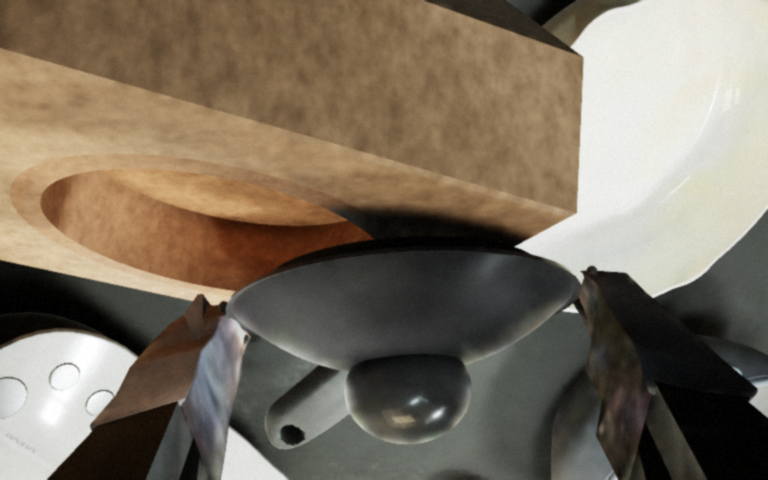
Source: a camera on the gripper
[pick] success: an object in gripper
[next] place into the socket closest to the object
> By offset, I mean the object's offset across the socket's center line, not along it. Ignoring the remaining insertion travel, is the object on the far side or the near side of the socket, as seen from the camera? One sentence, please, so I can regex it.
It is on the near side.
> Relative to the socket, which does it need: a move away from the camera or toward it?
away
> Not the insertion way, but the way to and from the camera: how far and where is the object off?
11 mm too close to the camera
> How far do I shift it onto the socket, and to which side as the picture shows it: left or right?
33 mm to the left
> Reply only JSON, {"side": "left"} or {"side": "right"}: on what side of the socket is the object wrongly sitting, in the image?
{"side": "right"}
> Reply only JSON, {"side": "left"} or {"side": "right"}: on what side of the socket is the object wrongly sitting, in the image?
{"side": "right"}
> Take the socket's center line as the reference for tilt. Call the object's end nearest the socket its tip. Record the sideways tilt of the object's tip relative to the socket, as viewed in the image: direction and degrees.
Left, 10°
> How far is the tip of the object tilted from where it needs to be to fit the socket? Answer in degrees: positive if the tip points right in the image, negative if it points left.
-10°
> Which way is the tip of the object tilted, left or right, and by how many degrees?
Left, 10 degrees
